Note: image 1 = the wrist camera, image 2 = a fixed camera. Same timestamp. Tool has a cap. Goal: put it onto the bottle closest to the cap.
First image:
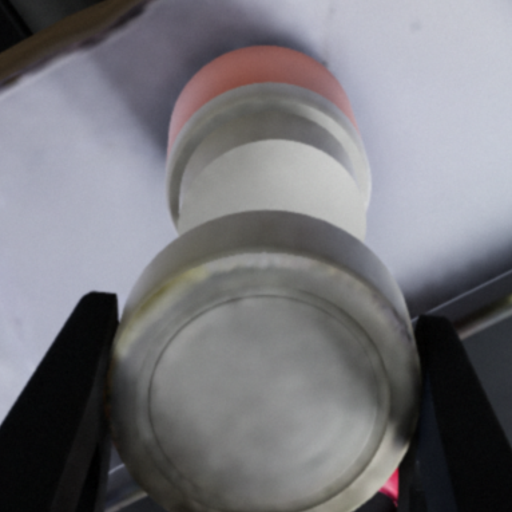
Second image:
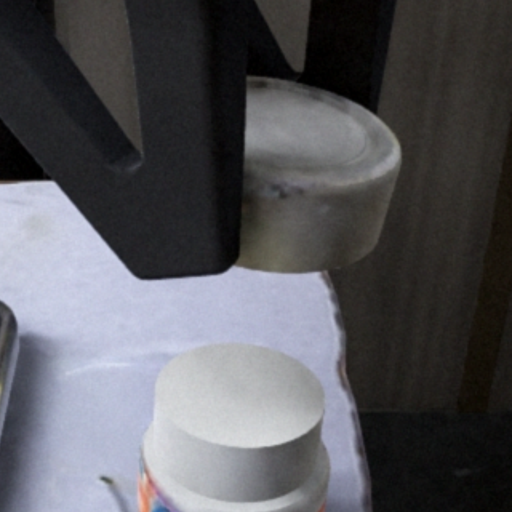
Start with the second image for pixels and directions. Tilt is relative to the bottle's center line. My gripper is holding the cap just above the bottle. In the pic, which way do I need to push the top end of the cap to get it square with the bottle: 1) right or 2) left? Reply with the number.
2
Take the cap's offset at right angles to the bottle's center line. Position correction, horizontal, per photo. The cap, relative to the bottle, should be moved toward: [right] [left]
Left
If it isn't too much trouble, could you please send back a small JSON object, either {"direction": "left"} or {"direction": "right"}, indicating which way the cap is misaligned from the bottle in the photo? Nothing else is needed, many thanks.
{"direction": "right"}
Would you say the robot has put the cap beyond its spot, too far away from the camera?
Yes
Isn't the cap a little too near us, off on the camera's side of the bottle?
No
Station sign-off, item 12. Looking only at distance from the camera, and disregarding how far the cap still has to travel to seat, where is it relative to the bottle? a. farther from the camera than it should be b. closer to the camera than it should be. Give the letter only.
a
